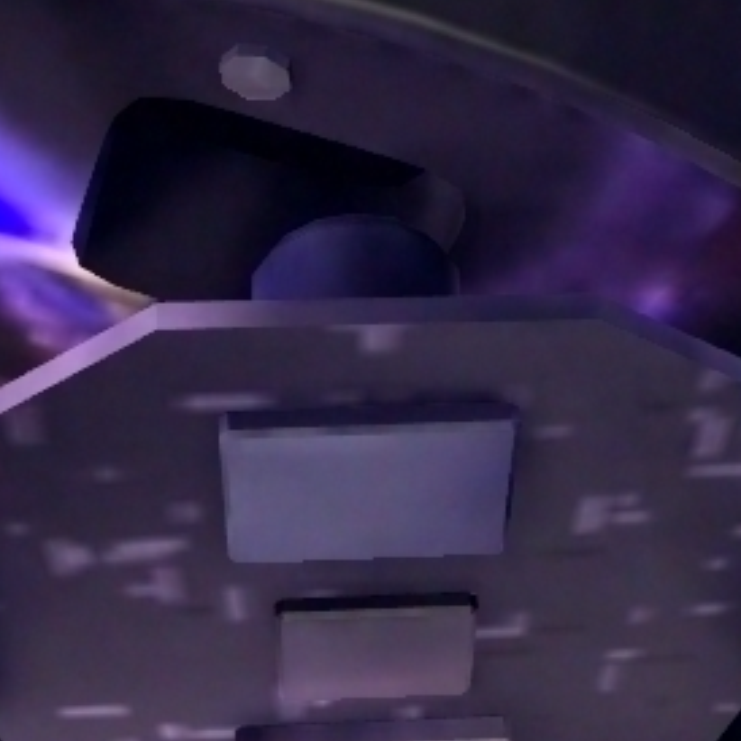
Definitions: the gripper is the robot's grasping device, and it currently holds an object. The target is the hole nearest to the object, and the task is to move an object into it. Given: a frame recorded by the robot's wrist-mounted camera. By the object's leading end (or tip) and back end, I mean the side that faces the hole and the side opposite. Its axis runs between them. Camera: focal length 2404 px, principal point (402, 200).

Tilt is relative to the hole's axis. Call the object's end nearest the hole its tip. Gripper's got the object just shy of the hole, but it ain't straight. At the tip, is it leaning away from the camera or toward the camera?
Away
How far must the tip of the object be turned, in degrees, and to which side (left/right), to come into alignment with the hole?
11 degrees, right
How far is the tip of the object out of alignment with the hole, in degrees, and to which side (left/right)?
11 degrees, left
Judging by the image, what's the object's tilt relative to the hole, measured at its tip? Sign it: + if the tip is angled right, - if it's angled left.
-11°
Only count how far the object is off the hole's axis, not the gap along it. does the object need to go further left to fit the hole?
yes
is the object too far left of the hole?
no
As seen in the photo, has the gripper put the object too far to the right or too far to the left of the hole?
It has put it too far to the right.
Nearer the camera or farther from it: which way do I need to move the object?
Farther from it.
